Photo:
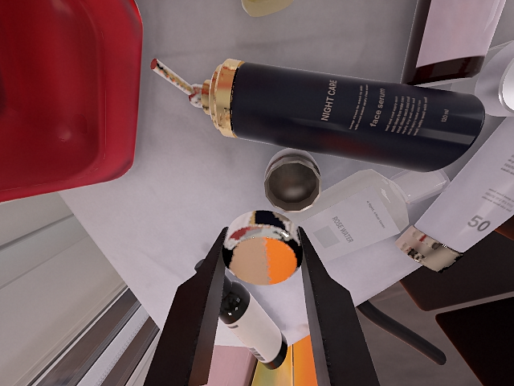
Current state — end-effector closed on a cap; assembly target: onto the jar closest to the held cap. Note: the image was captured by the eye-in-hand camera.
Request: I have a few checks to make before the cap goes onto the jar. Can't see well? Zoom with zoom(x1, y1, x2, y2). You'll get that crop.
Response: zoom(200, 80, 380, 260)
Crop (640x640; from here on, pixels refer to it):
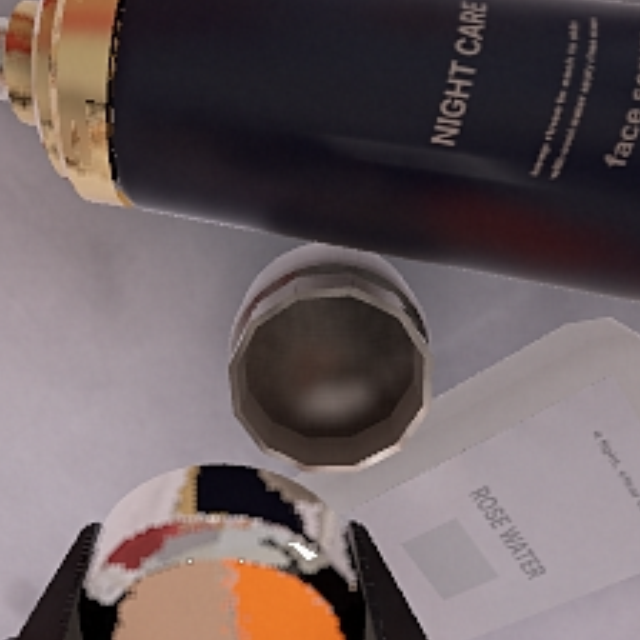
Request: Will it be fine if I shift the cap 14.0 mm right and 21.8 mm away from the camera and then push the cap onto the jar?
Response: No. That move goes the wrong way. Swing the cap's back end 7.1 deg left and 3.7 deg toward the camera, pivoting on its leading end. Move the cap 14.0 mm right and 21.8 mm toward the camera. Then slide it straight on.
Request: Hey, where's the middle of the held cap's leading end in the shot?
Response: (222, 571)
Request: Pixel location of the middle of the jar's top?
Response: (328, 386)
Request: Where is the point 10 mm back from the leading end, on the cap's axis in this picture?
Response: (221, 623)
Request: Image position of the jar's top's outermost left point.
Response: (228, 376)
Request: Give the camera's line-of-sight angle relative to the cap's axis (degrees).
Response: 43.8 deg
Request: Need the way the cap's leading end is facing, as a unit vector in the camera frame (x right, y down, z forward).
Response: [0.05, -0.47, 0.88]
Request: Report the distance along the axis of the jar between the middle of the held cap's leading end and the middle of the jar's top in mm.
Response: 26.9 mm
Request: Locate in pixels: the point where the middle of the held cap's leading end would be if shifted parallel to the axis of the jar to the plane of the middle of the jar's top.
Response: (241, 481)
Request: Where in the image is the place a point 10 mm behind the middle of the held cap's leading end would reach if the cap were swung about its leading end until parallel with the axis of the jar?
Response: (212, 618)
